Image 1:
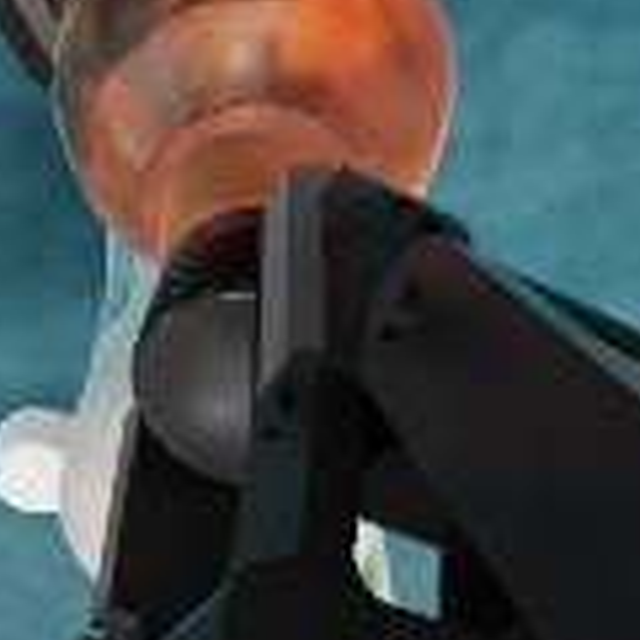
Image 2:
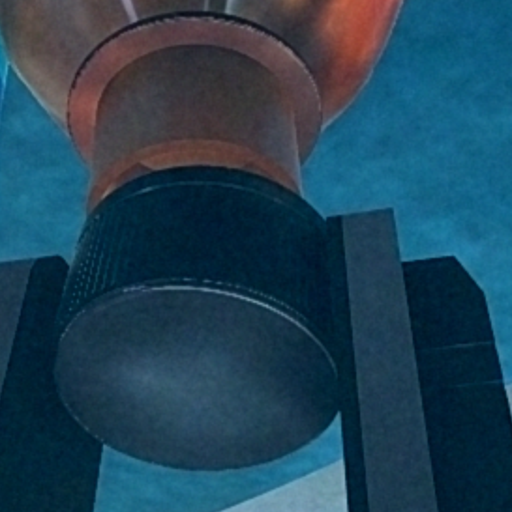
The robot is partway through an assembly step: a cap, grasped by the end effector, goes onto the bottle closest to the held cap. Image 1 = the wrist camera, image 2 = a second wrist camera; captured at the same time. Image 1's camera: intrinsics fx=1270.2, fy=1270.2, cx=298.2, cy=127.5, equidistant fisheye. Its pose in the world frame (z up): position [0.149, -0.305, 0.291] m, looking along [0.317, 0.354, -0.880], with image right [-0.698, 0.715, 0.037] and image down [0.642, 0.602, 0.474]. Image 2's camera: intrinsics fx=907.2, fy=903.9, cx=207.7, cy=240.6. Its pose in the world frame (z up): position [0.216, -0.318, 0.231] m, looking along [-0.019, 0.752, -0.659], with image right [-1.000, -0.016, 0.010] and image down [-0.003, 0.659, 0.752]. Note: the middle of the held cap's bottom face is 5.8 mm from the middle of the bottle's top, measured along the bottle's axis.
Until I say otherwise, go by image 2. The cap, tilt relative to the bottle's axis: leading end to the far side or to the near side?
far side
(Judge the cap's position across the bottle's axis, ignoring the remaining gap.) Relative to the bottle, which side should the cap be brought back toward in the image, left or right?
Left
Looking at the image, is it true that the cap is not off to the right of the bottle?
No
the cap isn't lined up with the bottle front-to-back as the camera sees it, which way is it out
back, away from the camera
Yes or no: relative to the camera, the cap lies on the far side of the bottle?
Yes
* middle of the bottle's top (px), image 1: (256, 280)
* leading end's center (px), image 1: (277, 310)
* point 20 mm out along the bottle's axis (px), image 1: (258, 381)
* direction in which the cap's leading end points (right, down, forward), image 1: [0.11, -0.45, 0.89]
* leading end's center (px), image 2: (208, 271)
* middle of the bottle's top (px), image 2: (195, 220)
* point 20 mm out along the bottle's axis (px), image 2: (195, 366)
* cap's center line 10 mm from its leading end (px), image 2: (201, 336)
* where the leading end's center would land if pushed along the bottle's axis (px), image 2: (207, 232)
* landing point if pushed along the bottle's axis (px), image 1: (276, 282)
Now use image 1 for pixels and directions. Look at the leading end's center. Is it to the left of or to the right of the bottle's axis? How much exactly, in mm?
3 mm right
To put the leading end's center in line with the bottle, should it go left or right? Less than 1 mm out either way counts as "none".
left
